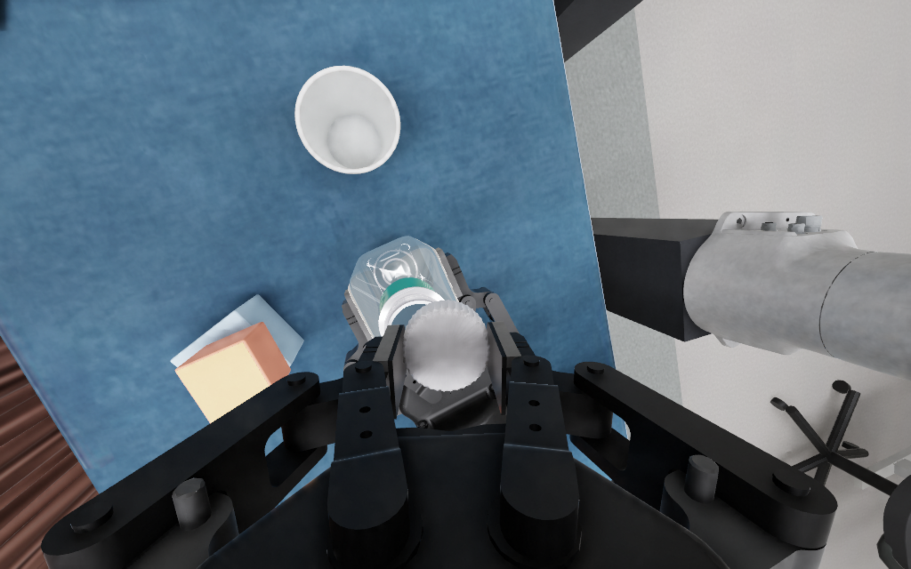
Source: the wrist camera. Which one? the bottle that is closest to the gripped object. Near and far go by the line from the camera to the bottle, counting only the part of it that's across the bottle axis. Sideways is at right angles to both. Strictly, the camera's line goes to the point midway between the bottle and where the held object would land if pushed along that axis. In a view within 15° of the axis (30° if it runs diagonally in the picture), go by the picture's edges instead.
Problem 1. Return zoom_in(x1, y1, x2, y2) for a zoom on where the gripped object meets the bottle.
zoom_in(320, 240, 510, 430)
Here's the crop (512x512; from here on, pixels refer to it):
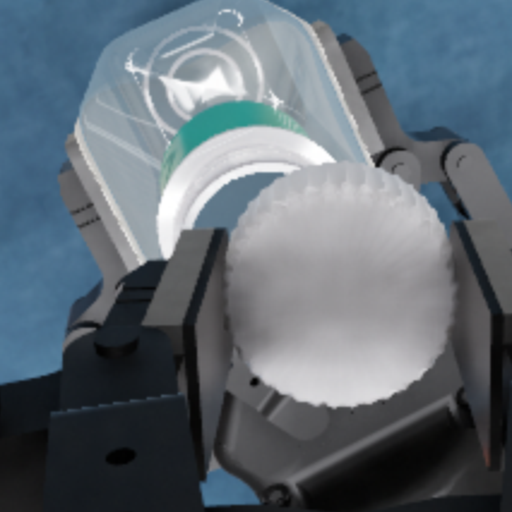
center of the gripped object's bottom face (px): (339, 267)
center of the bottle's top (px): (267, 246)
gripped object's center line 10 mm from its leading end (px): (340, 290)
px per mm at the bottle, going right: 5.8
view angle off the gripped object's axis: 21 degrees
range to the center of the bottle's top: 17.3 cm
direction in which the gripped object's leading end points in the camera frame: [-0.03, -0.20, 0.98]
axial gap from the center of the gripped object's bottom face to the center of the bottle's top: 1.46 cm
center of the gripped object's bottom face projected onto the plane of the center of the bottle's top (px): (323, 240)
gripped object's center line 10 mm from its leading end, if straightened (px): (352, 289)
